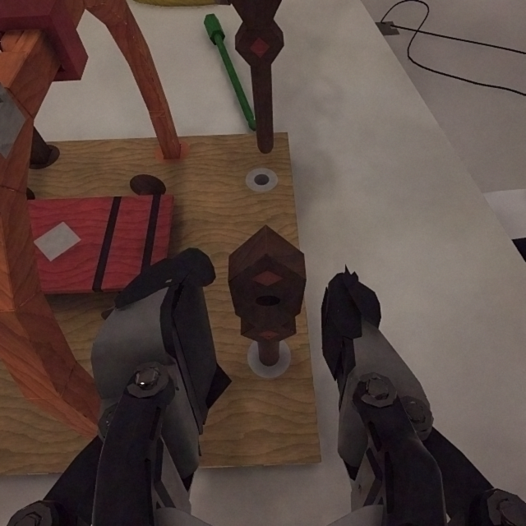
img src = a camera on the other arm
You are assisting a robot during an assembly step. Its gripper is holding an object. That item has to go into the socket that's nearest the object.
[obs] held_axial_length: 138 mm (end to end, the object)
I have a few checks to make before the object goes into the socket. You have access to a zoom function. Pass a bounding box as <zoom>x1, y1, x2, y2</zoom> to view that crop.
<zoom>200, 90, 310, 200</zoom>
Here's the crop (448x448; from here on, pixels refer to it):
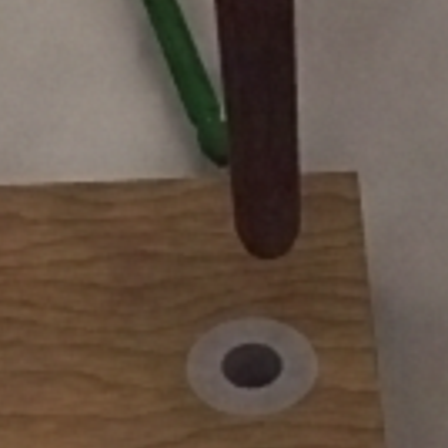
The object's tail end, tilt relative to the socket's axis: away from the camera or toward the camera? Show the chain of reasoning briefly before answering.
If it were straight, the object would be seen about 49° from end-on
It's seen about 43° from end-on
Its tail end leans 49 - 43 = 6° toward the camera, so its bottom points away from the camera
So: toward
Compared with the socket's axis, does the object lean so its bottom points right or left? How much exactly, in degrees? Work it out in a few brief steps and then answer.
Bottom at (268, 240)
30 mm back along its center line: (260, 94)
If it were straight, that would be at (265, 79)
The difference has a component of 6.3 px left
At about 6.76 px/mm, that's 6.3 / 6.76 = 0.9 mm
Its tail end leans asin(0.9 / 30) = 2° that way, so its bottom points right
So: right, 2°
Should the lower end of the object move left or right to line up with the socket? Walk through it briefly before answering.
Bottom at (268, 240), socket at (252, 365)
Gap along the axis ≈ 28.0 mm
Pushed straight in, it lands at (271, 361)
Its miss has a component of 19.1 px right
Scale that way ≈ 5.46 px/mm
Offset = 19.1 / 5.46 = 3.5 mm
So: left
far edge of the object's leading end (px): (268, 218)
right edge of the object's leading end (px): (297, 238)
